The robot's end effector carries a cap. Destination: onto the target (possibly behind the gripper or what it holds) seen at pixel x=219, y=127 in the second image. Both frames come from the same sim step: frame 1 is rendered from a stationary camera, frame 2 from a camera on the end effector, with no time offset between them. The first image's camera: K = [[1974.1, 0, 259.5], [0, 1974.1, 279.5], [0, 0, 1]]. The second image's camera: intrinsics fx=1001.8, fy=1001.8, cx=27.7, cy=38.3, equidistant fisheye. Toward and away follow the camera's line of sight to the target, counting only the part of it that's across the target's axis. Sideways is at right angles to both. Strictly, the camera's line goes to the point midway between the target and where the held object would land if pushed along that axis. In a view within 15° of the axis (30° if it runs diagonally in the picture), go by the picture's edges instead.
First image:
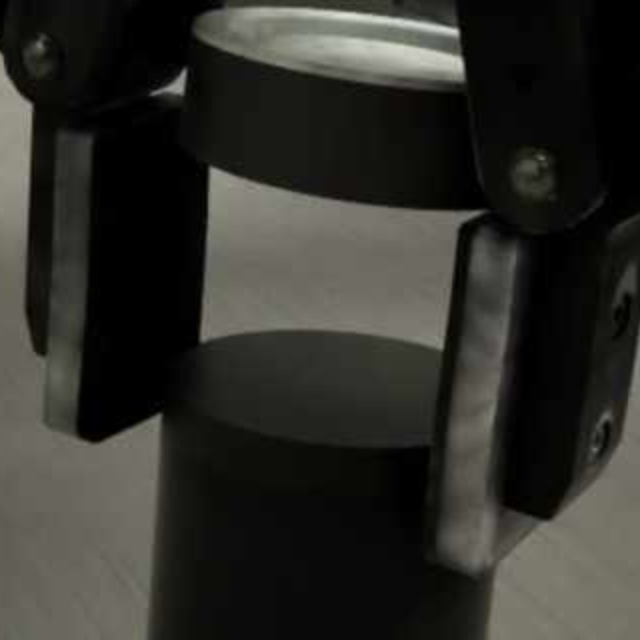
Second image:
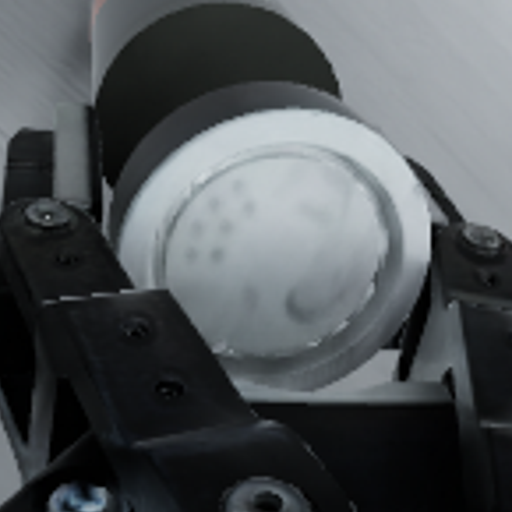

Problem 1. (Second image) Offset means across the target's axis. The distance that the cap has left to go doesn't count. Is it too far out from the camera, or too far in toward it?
Too far out from the camera, 4.5 mm.

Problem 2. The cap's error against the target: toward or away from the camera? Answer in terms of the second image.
Away

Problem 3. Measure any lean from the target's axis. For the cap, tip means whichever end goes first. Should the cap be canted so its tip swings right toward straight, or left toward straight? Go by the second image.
Right

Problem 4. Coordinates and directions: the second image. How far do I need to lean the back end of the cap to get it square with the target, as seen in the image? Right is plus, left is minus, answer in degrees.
-3°

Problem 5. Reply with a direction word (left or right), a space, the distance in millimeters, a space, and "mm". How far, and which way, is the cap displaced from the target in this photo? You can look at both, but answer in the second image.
right 0.7 mm

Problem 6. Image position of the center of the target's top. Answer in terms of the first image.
[339, 383]

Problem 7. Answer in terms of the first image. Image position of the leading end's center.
[363, 160]

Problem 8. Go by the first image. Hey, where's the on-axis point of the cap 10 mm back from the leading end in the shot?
[376, 69]

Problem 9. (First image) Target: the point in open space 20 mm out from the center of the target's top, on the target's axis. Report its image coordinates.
[353, 214]

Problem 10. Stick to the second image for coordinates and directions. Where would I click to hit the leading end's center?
[257, 225]

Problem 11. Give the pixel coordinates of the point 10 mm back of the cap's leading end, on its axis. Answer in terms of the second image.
[272, 258]

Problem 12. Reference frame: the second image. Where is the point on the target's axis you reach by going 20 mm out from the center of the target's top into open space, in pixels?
[236, 177]

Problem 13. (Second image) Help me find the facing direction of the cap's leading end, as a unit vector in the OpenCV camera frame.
[0.01, -0.24, 0.97]

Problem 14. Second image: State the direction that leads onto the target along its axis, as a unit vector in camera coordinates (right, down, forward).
[0.06, -0.26, 0.96]

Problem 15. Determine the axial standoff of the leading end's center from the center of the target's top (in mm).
27.2 mm

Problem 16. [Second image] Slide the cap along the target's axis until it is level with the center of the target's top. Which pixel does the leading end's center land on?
[231, 150]

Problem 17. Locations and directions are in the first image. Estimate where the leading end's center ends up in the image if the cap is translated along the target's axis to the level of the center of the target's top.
[343, 396]

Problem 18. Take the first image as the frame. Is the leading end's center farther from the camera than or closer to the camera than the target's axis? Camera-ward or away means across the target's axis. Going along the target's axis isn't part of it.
Closer

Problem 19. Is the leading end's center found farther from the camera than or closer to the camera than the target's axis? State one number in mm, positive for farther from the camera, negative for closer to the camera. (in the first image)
-4.5
